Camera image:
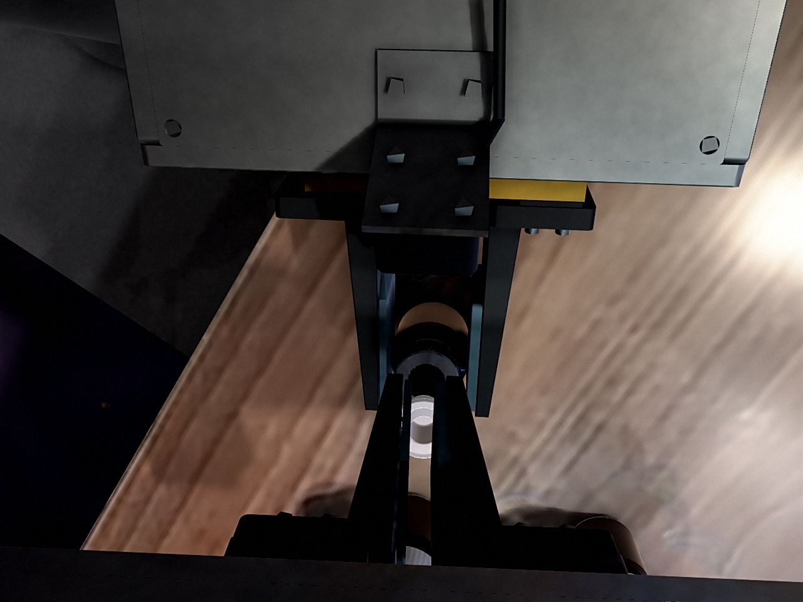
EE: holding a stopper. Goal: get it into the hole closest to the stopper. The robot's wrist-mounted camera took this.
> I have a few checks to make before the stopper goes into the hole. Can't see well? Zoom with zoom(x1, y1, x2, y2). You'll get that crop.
zoom(360, 340, 500, 480)
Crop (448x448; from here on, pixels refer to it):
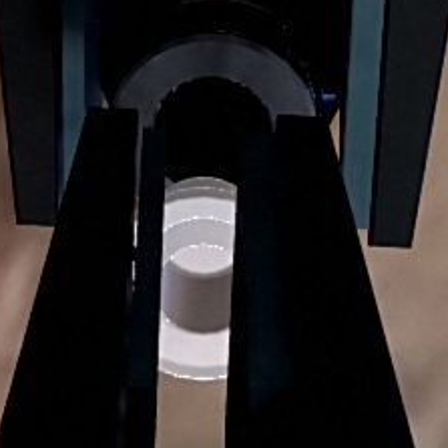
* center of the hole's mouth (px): [212, 136]
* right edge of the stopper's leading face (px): [260, 234]
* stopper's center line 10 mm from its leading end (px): [203, 277]
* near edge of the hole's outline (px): [220, 80]
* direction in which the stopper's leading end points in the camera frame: [0.03, -0.28, 0.96]
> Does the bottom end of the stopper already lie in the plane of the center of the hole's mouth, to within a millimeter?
no
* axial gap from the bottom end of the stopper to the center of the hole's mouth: 6.0 mm
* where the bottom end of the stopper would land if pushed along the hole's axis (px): [207, 200]
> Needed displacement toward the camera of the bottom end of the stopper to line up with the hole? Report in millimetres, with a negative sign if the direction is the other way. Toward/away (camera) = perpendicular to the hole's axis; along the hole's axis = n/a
+6.3
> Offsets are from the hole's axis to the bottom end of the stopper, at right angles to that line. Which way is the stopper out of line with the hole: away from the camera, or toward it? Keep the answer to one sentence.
It is out of line away from the camera.
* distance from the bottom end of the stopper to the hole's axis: 6.3 mm
